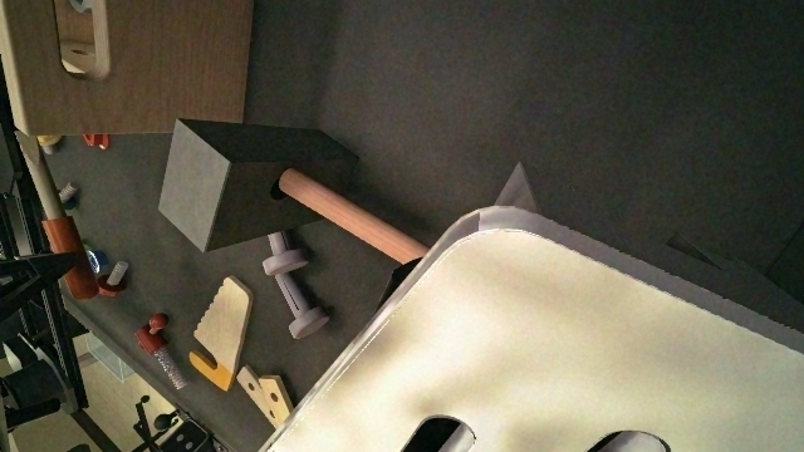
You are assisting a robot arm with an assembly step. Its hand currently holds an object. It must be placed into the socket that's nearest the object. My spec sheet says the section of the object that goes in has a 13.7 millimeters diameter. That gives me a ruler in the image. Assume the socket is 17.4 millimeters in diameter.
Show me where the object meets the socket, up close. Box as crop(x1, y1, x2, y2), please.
crop(250, 130, 380, 260)
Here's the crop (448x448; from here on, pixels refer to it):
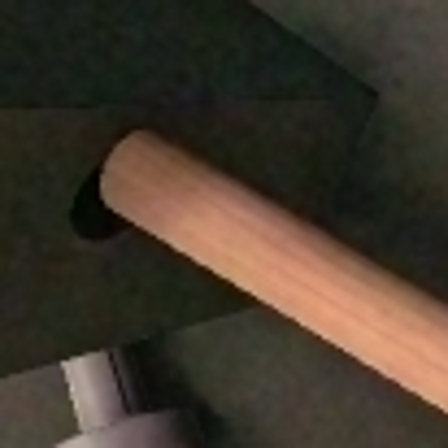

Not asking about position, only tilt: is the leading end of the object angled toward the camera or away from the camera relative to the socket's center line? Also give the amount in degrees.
3 degrees toward

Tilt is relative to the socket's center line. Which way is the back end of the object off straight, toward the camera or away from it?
Away from the camera, by 3°.

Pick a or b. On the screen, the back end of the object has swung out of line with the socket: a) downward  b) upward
b

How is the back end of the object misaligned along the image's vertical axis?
Tilted up

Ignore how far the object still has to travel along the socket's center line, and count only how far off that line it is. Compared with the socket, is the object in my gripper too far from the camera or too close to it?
It's too close to the camera.
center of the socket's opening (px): [117, 195]
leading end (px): [127, 165]
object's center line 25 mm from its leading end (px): [261, 245]
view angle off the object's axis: 59 degrees
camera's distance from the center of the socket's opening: 19.5 cm
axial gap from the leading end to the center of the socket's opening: 3.0 mm
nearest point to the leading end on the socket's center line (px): [130, 205]
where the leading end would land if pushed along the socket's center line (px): [113, 154]
